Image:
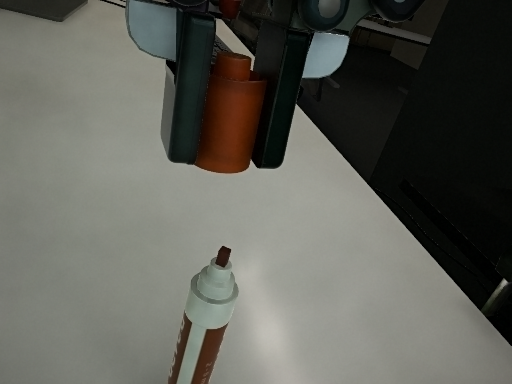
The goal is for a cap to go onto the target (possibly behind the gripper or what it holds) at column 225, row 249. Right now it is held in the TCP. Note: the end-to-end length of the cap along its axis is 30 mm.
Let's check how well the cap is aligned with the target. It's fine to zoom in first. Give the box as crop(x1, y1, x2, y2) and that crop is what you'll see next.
crop(40, 0, 340, 300)
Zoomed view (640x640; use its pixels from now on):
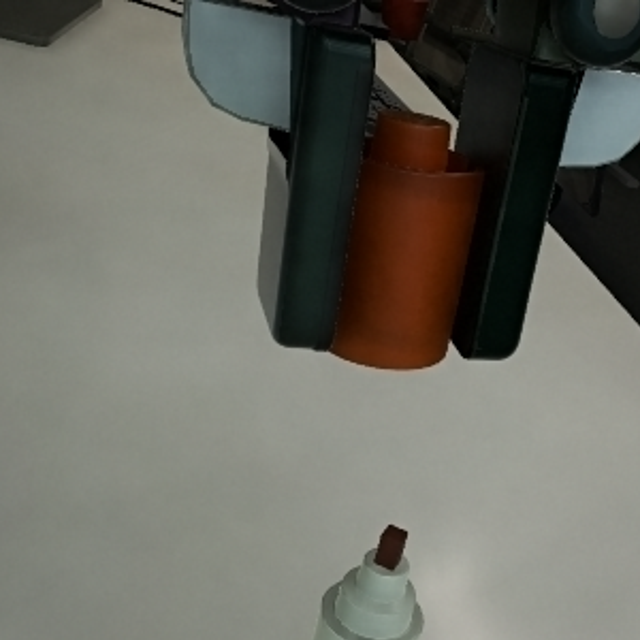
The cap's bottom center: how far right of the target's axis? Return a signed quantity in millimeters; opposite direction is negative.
-9.1
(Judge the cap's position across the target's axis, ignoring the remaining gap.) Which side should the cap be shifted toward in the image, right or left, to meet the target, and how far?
Right, 9.1 mm
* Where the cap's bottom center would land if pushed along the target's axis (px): x=334, y=537
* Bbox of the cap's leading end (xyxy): [314, 317, 446, 371]
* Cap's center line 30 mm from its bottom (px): x=414, y=119
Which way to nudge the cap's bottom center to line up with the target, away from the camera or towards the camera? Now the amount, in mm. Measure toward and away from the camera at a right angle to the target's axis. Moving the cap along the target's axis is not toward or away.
Away, 4.9 mm
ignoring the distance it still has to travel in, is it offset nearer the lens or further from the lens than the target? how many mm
nearer the lens, 4.9 mm
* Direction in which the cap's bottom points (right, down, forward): [-0.17, 0.89, 0.43]
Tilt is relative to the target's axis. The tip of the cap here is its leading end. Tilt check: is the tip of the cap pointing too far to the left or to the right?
right
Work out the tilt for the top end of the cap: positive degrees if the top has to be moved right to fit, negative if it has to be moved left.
+5°
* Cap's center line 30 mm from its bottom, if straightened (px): x=434, y=126
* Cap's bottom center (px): x=381, y=343
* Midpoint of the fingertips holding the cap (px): x=383, y=329
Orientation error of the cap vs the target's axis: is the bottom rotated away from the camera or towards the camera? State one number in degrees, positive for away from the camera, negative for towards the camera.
-3
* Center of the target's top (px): x=395, y=532
